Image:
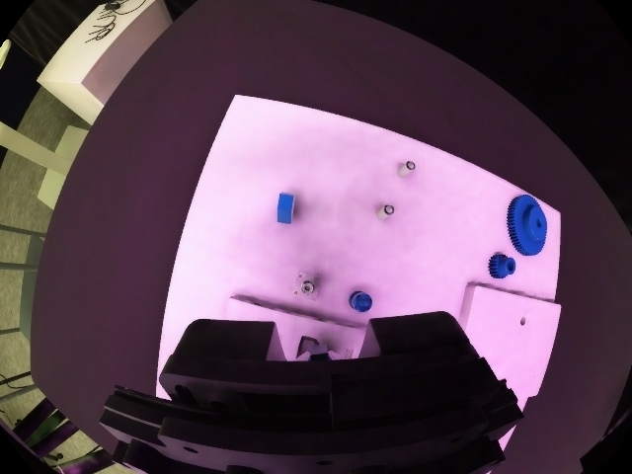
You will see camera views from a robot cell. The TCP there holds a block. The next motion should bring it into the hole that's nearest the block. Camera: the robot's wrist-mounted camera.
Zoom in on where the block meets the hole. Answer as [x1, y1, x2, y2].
[270, 310, 370, 410]
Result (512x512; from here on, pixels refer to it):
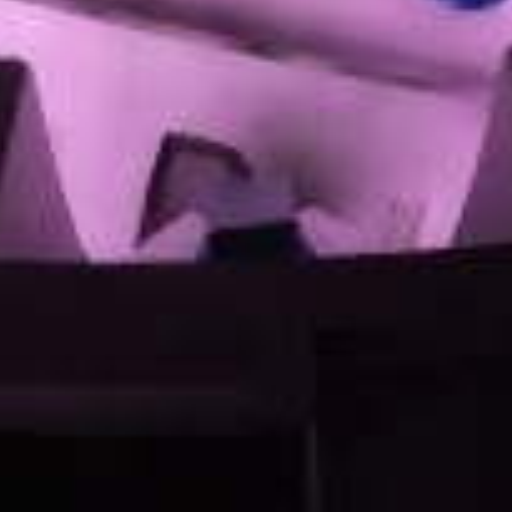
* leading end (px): (252, 233)
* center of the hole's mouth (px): (195, 218)
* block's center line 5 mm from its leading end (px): (253, 245)
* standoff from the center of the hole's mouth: 1.5 mm
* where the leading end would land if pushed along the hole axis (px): (251, 229)
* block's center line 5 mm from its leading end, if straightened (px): (256, 245)
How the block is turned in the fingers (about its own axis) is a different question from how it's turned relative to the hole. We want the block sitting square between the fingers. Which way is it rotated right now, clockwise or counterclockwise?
Right now it's rotated counterclockwise, by 7°.
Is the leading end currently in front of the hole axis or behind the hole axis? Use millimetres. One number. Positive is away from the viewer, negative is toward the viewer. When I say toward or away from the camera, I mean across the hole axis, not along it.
3.2
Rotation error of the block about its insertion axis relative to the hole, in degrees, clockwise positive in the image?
-22
